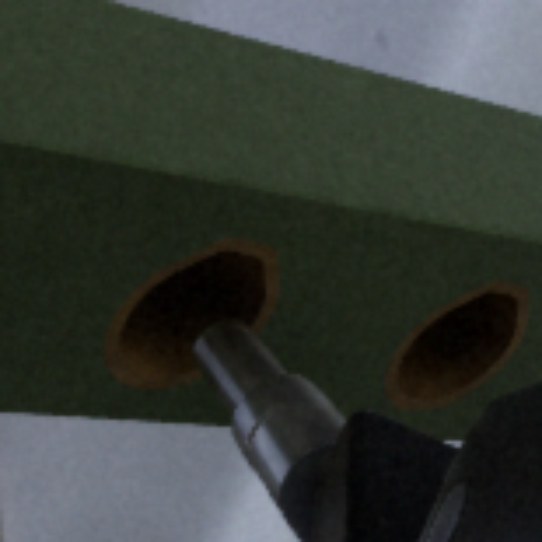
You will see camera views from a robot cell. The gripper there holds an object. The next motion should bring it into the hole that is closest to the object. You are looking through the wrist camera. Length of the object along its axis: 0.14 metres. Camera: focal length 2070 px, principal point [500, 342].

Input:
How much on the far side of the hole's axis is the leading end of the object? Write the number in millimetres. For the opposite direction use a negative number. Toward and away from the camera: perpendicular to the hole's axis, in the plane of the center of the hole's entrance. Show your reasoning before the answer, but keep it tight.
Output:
Leading end at [221, 345], hole at [196, 315]
Gap along the axis ≈ 6.0 mm
Pushed straight in, it lands at [191, 302]
Its miss has a component of 13.3 px nearer to the camera
Scale that way ≈ 6.24 px/mm
Offset = 13.3 / 6.24 = 2.1 mm
Final answer: -2.1
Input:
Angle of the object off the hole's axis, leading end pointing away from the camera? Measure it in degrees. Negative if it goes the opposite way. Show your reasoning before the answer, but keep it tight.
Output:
Leading end at [221, 345]
10 mm back along its center line: [268, 405]
If it were straight, that would be at [274, 420]
The difference has a component of 12.9 px nearer to the camera
At about 5.97 px/mm, that's 12.9 / 5.97 = 2.2 mm
Its rear end leans asin(2.2 / 10) = 13° that way, so its leading end points further from the camera
Final answer: 13
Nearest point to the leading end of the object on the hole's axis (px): [226, 357]
